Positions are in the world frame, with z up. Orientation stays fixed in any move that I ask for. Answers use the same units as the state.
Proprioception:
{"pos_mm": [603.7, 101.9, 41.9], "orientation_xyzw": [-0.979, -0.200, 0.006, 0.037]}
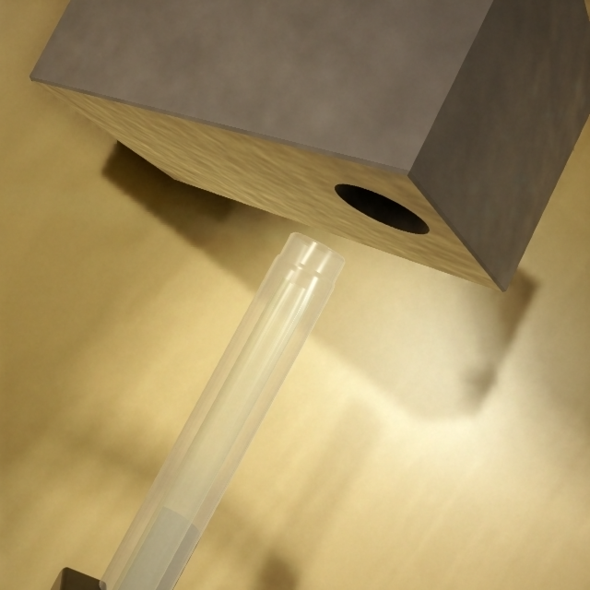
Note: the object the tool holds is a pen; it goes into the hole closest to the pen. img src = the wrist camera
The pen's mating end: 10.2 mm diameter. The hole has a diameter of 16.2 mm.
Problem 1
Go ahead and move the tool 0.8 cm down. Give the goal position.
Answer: [603.7, 101.9, 33.9]

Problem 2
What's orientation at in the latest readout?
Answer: [-0.979, -0.200, 0.006, 0.037]
